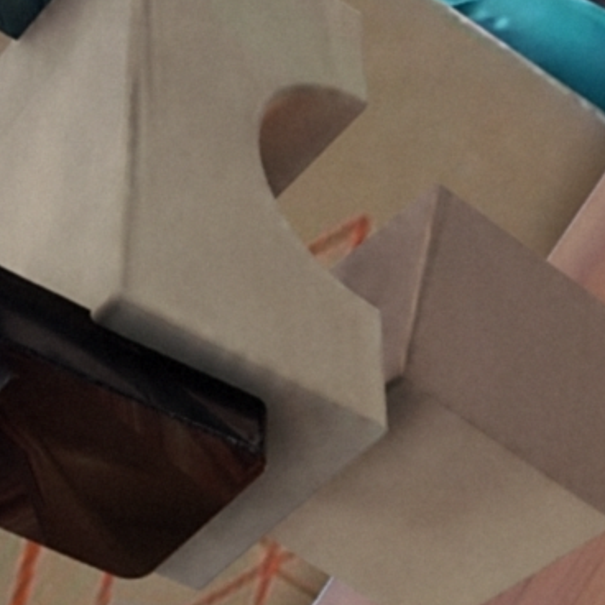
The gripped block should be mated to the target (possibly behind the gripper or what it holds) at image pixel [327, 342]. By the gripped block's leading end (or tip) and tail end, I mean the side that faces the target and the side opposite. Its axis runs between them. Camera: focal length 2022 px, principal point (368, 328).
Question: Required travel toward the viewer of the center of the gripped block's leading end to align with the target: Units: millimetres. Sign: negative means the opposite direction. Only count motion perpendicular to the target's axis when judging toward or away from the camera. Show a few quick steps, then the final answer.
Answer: Leading end at (287, 286), target at (327, 342)
Gap along the axis ≈ 7.9 mm
Pushed straight on, it lands at (347, 326)
Its miss has a component of 7.8 px toward the viewer
Scale that way ≈ 3.37 px/mm
Offset = 7.8 / 3.37 = 2.3 mm
Answer: -2.3

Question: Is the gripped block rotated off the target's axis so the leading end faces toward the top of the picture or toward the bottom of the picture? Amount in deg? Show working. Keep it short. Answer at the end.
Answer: Leading end at (287, 286)
20 mm back along its center line: (123, 199)
If it were straight, that would be at (127, 178)
The difference has a component of 19.6 px toward the bottom of the picture
At about 10.2 px/mm, that's 19.6 / 10.2 = 1.9 mm
Its tail end leans asin(1.9 / 20) = 5° that way, so its leading end points toward the top of the picture
Answer: up, 5°

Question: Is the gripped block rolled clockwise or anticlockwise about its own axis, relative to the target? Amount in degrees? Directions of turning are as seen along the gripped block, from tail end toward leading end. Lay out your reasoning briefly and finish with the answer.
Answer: Across its leading end, its midline runs from (204, 365) to (376, 200)
Matched to the target, that would run from (205, 353) to (376, 212)
So it's rolled about 7° anticlockwise
Answer: anticlockwise, 7°

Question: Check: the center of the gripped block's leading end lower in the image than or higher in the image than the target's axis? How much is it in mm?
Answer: higher, 2.5 mm

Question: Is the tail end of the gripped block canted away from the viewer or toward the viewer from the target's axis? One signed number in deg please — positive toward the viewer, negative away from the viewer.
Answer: +7

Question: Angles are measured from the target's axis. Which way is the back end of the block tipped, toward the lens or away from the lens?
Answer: Toward the lens

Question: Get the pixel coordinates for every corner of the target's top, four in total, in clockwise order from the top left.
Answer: (268, 314), (437, 173), (398, 375), (216, 512)

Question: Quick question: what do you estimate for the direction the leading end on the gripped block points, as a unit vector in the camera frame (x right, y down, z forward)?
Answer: [0.78, 0.41, 0.47]
